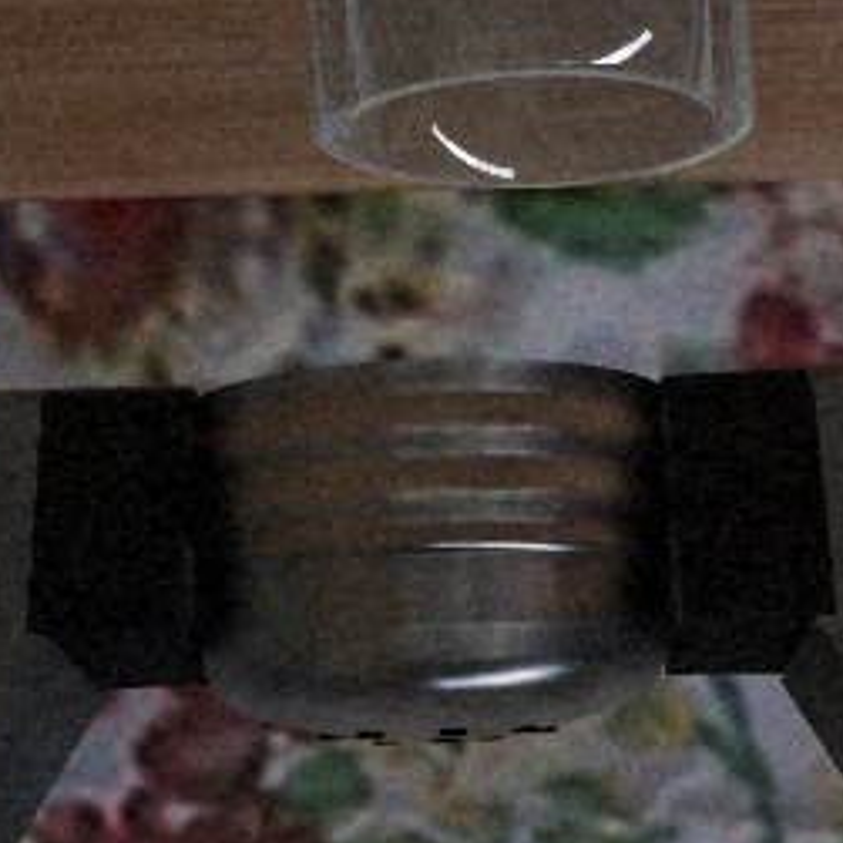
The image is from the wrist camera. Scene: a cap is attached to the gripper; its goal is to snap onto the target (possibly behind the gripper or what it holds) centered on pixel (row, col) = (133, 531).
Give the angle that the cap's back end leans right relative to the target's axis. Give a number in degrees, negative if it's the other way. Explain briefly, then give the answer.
Leading end at (427, 407)
20 mm back along its center line: (437, 704)
If it were straight, that would be at (433, 704)
The difference has a component of 4.6 px right
At about 15.02 px/mm, that's 4.6 / 15.02 = 0.3 mm
Its back end leans asin(0.3 / 20) = 1° that way, so its leading end points left
Answer: 1

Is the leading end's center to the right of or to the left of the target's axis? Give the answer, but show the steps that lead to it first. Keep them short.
Leading end at (427, 407), target at (531, 133)
Gap along the axis ≈ 17.9 mm
Pushed straight on, it lands at (422, 156)
Its miss has a component of 109.9 px left
Scale that way ≈ 14.42 px/mm
Offset = 109.9 / 14.42 = 7.6 mm
Answer: left

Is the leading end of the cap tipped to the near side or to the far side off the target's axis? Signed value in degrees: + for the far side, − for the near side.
2

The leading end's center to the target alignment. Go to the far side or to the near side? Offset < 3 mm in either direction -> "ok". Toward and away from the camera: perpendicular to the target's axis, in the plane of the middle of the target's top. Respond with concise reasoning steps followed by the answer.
Leading end at (427, 407), target at (531, 133)
Gap along the axis ≈ 17.9 mm
Pushed straight on, it lands at (422, 156)
Its miss has a component of 20.0 px to the far side
Scale that way ≈ 3.91 px/mm
Offset = 20.0 / 3.91 = 5.1 mm
Answer: near side
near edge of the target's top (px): (537, 63)
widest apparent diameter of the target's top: 444 px
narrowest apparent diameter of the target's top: 125 px
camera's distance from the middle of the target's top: 12.6 cm
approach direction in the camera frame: [-0.02, -0.98, 0.20]
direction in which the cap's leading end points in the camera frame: [-0.04, -0.97, 0.24]
